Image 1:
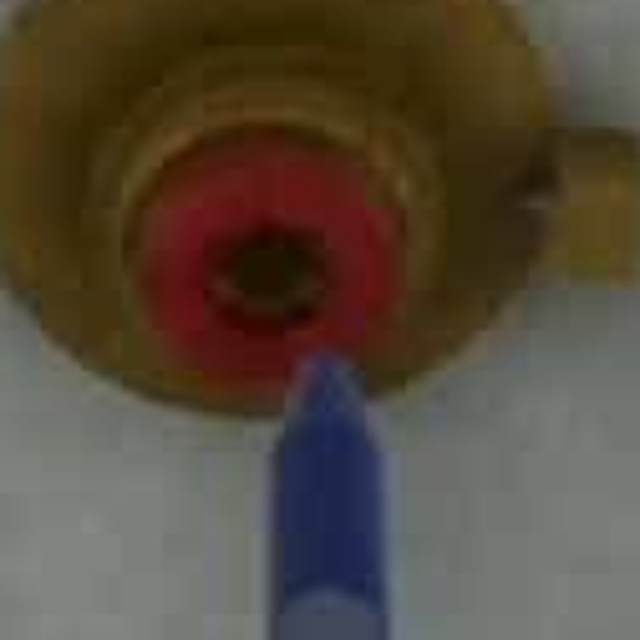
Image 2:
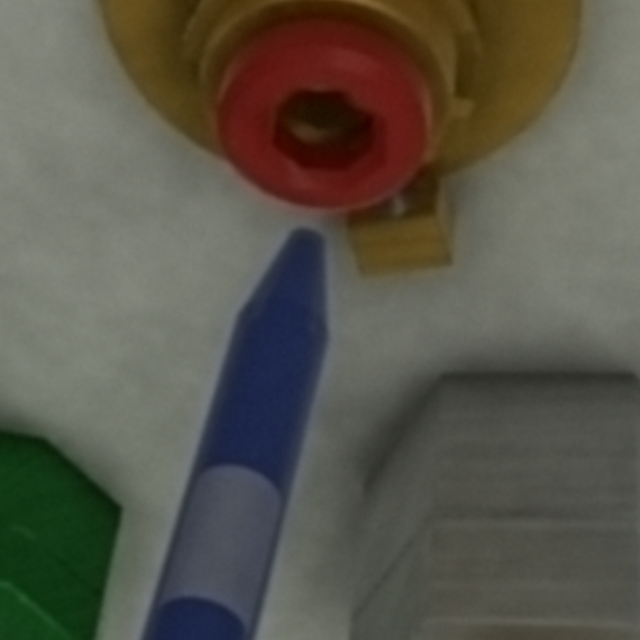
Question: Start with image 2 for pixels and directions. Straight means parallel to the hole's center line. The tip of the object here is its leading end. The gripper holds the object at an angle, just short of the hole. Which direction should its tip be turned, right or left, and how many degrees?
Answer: Left, 5 degrees

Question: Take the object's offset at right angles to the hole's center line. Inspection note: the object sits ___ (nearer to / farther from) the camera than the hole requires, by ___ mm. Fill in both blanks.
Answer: Farther from, 4.2 mm
